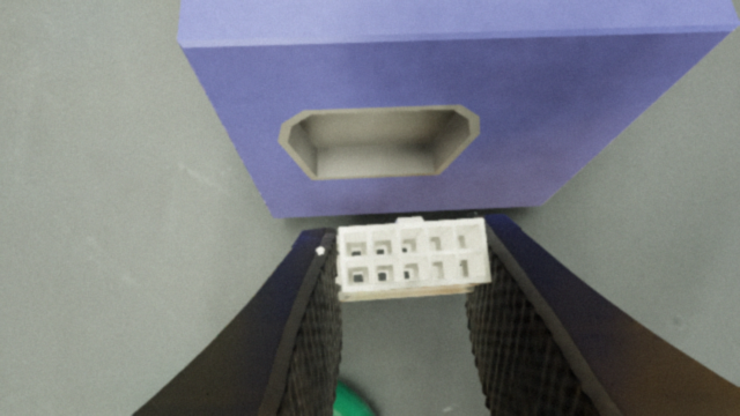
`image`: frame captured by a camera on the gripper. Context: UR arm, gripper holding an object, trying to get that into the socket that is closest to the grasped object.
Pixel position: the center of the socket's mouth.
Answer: [378, 147]
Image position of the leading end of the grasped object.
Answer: [402, 228]
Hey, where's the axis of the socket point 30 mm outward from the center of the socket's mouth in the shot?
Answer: [390, 309]
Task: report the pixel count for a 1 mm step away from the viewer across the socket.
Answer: 2.4
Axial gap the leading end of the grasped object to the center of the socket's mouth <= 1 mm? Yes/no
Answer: no
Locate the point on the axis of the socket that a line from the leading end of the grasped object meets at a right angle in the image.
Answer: [384, 229]
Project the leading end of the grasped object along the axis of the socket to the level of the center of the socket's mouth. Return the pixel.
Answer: [395, 146]
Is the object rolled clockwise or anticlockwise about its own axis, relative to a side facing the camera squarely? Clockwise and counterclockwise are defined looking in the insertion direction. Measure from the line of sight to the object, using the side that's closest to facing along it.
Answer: clockwise
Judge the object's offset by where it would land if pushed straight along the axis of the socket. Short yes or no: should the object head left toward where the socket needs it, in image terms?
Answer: Yes
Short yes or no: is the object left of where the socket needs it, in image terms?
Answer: No
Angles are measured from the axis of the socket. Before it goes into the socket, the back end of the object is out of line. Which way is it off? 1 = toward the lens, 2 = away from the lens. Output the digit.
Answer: 2
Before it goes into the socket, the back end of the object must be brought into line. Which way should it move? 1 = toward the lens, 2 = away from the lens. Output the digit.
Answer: 1
